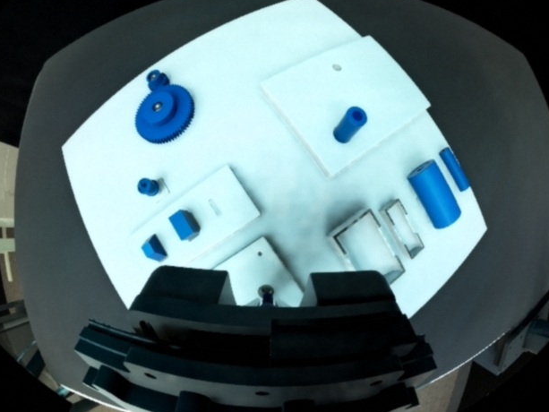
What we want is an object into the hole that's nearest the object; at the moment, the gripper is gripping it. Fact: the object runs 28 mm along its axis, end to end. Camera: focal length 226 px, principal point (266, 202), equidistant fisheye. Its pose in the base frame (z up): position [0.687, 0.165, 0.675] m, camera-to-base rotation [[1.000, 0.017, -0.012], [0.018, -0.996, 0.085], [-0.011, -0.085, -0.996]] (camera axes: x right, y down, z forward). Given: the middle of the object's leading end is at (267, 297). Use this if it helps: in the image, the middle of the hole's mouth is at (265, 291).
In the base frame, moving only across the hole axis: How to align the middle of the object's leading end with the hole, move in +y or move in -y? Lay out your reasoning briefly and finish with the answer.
Move right ≈ -1.7 mm, along [1.00, -0.01, 0.00]
Move away from the camera ≈ -3.8 mm, along [-0.01, -1.00, 0.00]
y: -1.7 × -0.01 + -3.8 × -1.0 = 3.8 mm
Answer: +y
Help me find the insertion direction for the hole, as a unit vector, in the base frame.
[0.00, 0.00, -1.00]
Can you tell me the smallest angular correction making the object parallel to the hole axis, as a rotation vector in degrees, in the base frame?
[-9, 1, 0]
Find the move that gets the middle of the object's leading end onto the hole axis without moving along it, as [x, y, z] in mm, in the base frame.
[-1.7, 3.8, 0.0]
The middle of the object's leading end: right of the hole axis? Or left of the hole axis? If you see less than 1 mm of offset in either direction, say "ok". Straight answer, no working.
Right
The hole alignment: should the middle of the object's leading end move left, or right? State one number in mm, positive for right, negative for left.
-1.7
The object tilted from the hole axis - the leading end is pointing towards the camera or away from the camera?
Towards
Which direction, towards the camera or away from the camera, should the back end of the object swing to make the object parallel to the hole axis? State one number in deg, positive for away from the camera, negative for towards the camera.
-9
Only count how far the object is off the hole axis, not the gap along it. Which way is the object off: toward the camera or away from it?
Away from the camera, 3.8 mm.
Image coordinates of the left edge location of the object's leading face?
(262, 296)
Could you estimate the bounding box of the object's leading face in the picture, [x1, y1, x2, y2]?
[262, 292, 273, 301]
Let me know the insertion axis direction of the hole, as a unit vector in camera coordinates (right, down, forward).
[0.01, 0.09, 1.00]
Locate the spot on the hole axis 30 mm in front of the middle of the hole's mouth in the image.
(265, 304)
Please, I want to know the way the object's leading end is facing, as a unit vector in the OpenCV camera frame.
[0.02, -0.06, 1.00]
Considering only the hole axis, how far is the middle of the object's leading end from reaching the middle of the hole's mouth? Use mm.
Unclear from this far: roughly 0 to 6 mm. A closer look would settle it.
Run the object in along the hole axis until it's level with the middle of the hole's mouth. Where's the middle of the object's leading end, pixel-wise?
(267, 296)
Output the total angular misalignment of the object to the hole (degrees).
9
